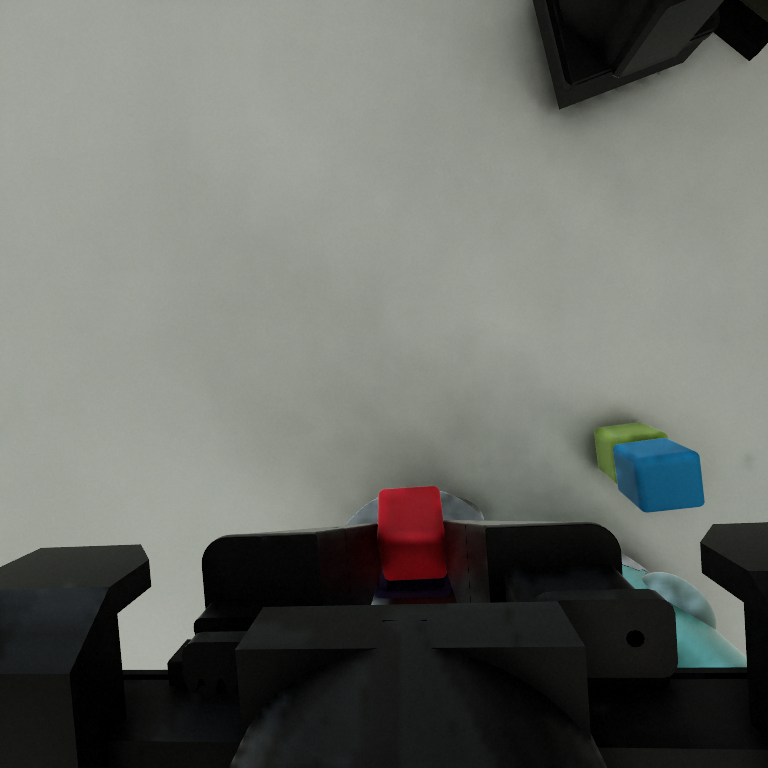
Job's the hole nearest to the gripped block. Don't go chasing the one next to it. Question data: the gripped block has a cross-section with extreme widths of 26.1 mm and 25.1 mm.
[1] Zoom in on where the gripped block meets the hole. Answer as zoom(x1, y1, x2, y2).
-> zoom(340, 490, 500, 650)
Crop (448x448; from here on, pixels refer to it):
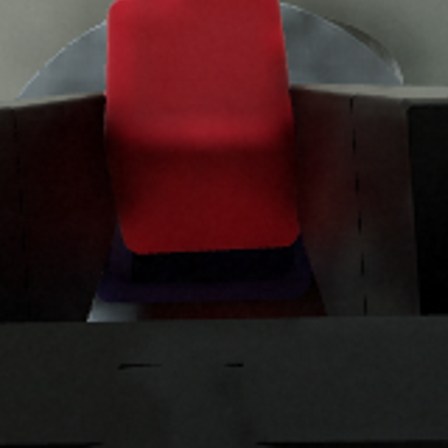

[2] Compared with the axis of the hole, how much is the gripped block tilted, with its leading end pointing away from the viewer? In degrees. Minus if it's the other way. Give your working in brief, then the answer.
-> Leading end at (208, 173)
20 mm back along its center line: (198, 88)
If it were straight, that would be at (188, 96)
The difference has a component of 6.1 px away from the viewer
At about 6.37 px/mm, that's 6.1 / 6.37 = 1.0 mm
Its back end leans asin(1.0 / 20) = 3° that way, so its leading end points toward the viewer
Answer: -3

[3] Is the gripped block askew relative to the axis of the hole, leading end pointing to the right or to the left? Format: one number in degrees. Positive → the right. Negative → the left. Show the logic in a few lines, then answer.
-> Leading end at (208, 173)
20 mm back along its center line: (198, 88)
If it were straight, that would be at (188, 96)
The difference has a component of 12.0 px to the right
At about 7.2 px/mm, that's 12.0 / 7.2 = 1.7 mm
Its back end leans asin(1.7 / 20) = 5° that way, so its leading end points to the left
Answer: -5

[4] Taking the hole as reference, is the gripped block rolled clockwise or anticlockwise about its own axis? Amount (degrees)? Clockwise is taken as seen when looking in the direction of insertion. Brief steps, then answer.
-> Across its leading end, its midline runs from (127, 177) to (290, 168)
Matched to the hole, that would run from (127, 173) to (290, 172)
So it's rolled about 3° anticlockwise
Answer: 3° anticlockwise

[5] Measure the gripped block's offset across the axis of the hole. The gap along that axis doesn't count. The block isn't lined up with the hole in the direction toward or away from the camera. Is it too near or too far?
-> Too near

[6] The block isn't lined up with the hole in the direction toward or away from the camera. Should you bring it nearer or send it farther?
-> Farther

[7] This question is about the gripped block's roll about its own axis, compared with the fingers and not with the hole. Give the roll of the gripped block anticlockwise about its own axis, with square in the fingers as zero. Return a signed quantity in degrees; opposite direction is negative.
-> 1

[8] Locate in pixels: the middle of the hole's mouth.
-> (200, 188)

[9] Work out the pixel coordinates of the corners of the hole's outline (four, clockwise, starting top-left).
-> (119, 110), (283, 101), (295, 279), (108, 284)

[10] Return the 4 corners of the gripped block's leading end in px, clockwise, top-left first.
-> (128, 104), (280, 96), (300, 252), (125, 260)

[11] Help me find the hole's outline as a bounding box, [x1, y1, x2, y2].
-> [108, 101, 295, 284]

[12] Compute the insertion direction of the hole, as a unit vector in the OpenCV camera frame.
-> [0.18, 0.79, 0.59]

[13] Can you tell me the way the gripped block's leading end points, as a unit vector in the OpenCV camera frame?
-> [0.11, 0.83, 0.54]

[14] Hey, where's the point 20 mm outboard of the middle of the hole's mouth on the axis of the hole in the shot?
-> (180, 114)

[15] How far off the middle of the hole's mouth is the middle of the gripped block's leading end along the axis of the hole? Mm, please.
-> 5.0 mm

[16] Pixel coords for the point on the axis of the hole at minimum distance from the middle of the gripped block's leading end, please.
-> (195, 170)

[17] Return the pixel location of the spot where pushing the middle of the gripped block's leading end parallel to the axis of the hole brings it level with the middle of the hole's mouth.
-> (212, 190)
